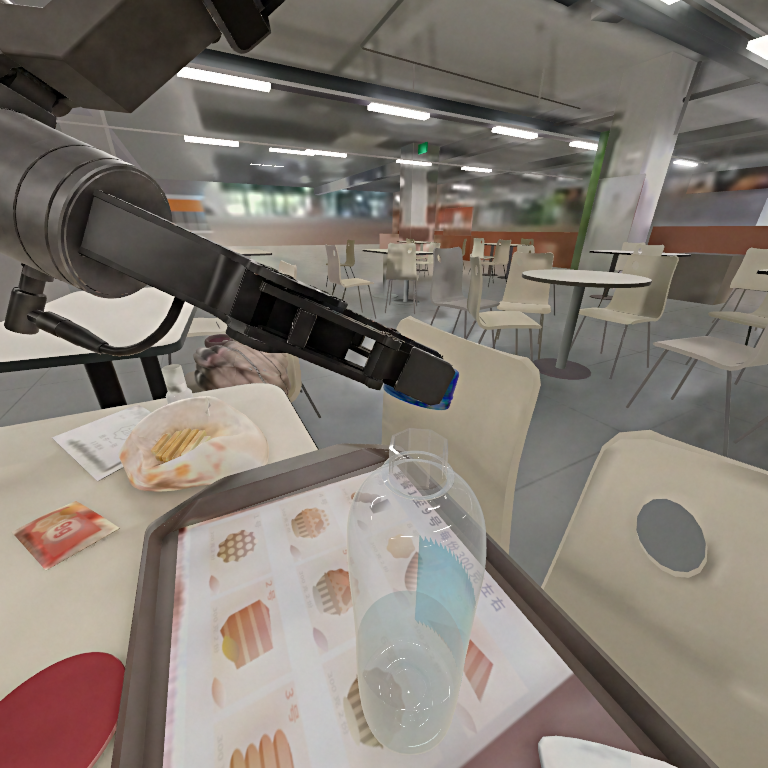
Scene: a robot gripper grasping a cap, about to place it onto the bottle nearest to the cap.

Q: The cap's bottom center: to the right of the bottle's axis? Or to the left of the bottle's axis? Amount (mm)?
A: Left, 2.3 mm

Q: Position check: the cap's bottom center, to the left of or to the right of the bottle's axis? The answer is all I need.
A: Left

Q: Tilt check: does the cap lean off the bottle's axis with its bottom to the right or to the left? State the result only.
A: Left

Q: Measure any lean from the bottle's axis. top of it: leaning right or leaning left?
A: right

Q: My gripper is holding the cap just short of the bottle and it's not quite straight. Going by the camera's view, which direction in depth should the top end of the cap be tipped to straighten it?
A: Toward the camera

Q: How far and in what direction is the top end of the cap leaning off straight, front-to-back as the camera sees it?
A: 14° away from the camera

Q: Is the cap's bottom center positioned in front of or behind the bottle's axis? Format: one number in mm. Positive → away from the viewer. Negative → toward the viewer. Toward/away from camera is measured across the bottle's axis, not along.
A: +16.7

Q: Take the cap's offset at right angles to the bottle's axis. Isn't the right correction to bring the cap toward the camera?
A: Yes

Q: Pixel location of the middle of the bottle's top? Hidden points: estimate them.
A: (419, 443)

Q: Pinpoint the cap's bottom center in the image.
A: (415, 397)

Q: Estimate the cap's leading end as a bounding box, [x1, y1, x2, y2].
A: [382, 385, 449, 410]

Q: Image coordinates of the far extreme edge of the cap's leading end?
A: (414, 390)

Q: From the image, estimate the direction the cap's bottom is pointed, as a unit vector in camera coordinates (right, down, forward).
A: [-0.27, 0.94, 0.20]

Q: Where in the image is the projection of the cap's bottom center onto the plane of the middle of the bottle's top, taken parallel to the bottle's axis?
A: (414, 423)

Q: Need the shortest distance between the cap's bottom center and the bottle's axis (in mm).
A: 16.9 mm

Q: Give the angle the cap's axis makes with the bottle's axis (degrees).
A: 20°
